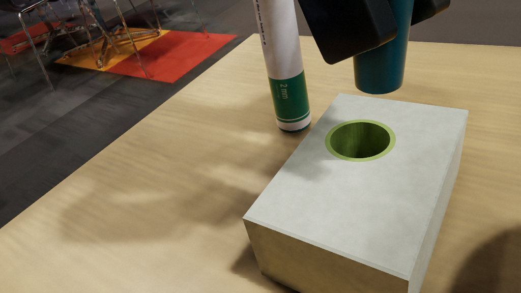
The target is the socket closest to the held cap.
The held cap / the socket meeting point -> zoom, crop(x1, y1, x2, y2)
crop(280, 0, 500, 220)
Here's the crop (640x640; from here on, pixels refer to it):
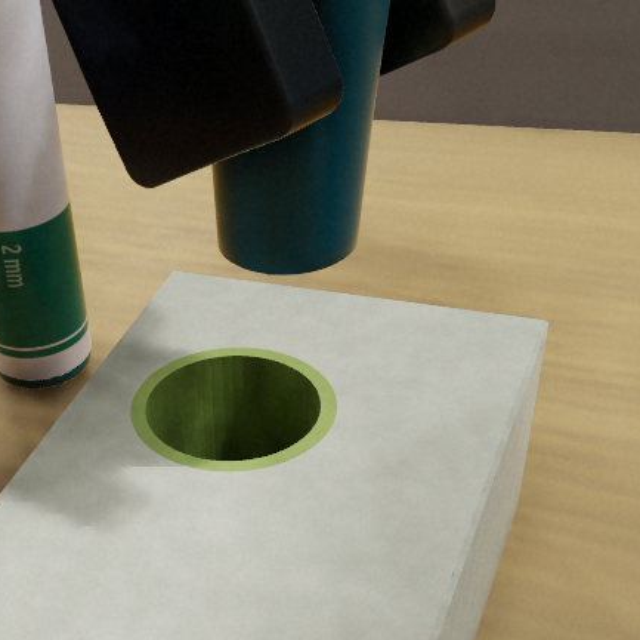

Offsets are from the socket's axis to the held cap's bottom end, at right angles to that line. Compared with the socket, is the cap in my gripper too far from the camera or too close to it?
It's too close to the camera.

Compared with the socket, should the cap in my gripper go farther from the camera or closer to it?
It should go farther from the camera.

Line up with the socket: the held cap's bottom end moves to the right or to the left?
Left

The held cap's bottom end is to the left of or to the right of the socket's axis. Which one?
Right
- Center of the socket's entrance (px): (231, 405)
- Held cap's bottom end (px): (286, 242)
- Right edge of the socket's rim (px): (320, 402)
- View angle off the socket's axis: 52°
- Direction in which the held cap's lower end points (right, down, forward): [0.18, 0.77, 0.61]
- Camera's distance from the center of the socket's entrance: 13.7 cm
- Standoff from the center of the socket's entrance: 25.3 mm
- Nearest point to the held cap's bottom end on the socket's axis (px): (222, 222)
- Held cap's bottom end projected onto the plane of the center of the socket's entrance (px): (287, 430)
